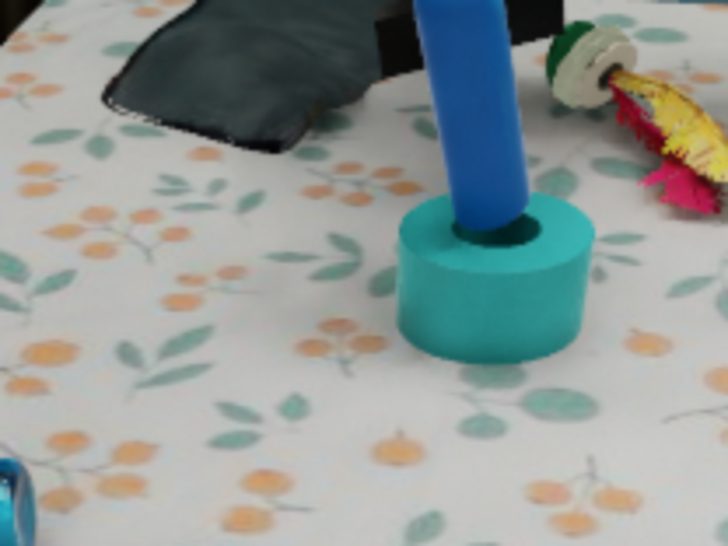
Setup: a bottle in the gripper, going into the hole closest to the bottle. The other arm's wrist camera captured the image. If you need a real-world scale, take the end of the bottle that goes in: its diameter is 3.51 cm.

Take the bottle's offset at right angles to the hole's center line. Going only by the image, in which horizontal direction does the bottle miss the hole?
Leftward

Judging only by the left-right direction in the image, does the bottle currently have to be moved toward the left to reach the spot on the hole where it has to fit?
No

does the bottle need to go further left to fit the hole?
no

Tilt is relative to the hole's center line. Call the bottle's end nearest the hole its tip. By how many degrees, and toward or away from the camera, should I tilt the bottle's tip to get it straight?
10 degrees, toward the camera.

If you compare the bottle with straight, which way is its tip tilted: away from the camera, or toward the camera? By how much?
Away from the camera, 10 degrees

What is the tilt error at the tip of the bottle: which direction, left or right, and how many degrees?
Right, 14°
